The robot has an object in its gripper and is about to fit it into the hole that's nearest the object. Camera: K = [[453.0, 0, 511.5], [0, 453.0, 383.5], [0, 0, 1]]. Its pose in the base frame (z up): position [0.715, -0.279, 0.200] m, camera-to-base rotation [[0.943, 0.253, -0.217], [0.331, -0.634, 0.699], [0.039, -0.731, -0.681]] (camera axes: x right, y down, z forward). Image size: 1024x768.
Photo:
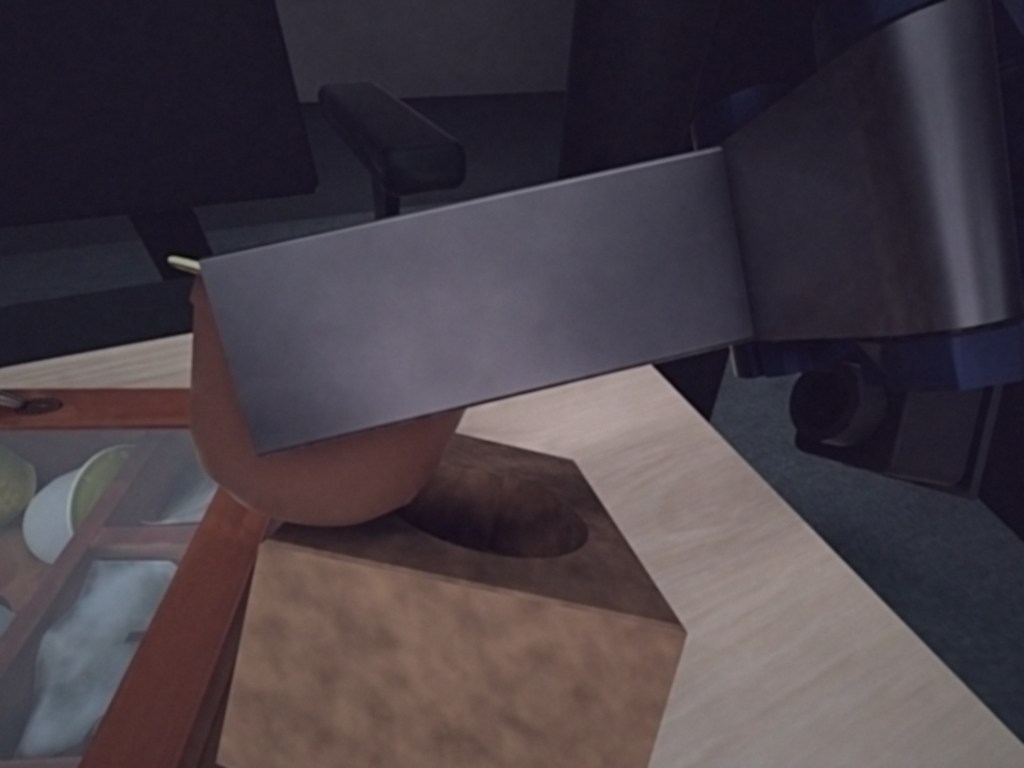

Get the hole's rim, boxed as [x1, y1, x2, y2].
[379, 465, 588, 558]
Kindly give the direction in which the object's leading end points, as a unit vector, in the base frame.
[-0.03, -0.68, -0.73]
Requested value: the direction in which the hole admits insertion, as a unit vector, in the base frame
[0.00, -0.63, -0.78]
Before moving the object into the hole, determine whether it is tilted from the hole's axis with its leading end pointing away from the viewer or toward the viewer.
Toward
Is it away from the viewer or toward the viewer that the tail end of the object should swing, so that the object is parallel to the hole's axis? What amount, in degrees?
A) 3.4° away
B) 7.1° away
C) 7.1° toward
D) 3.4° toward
D
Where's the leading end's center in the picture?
(307, 503)
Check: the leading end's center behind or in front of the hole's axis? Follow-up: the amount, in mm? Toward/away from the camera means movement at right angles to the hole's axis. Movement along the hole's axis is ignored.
In front, 21.5 mm
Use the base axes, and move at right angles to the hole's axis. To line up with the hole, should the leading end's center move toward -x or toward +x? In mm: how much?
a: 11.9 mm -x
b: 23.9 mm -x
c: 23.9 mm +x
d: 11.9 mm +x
c
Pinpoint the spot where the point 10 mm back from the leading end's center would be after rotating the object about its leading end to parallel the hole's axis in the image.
(318, 449)
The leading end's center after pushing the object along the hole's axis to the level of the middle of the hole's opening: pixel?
(305, 514)
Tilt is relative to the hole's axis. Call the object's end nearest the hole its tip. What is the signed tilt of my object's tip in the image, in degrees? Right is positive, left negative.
-3.1°
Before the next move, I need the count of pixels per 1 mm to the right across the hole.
4.2
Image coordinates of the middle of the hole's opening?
(486, 503)
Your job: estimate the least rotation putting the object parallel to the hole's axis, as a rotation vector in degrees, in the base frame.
[4, -1, 1]
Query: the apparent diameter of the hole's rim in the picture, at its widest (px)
214 px
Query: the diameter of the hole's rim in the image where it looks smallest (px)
79 px
